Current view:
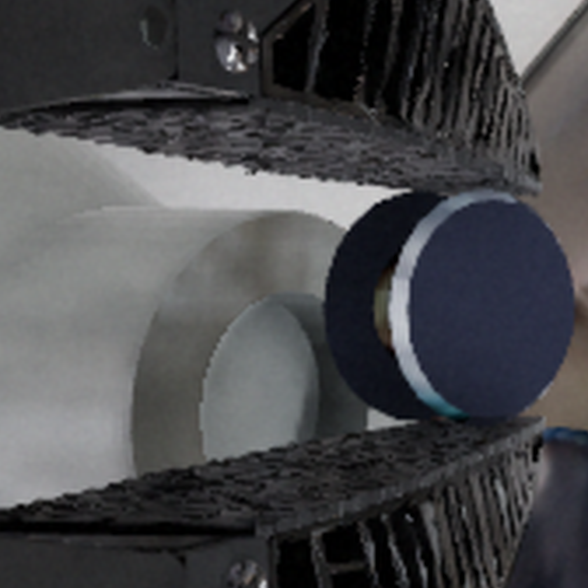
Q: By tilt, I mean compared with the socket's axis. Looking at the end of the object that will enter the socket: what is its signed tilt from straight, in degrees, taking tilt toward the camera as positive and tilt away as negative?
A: -11.4°
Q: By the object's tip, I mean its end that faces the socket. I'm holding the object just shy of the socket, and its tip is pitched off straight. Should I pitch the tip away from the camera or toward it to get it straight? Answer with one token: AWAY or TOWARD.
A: TOWARD
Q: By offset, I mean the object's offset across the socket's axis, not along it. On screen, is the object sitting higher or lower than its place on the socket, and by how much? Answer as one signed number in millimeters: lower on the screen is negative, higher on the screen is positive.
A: +12.2 mm
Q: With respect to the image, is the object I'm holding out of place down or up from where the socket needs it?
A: up
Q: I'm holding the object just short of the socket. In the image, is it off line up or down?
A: up
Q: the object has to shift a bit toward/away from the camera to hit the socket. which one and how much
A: away, 2.6 mm
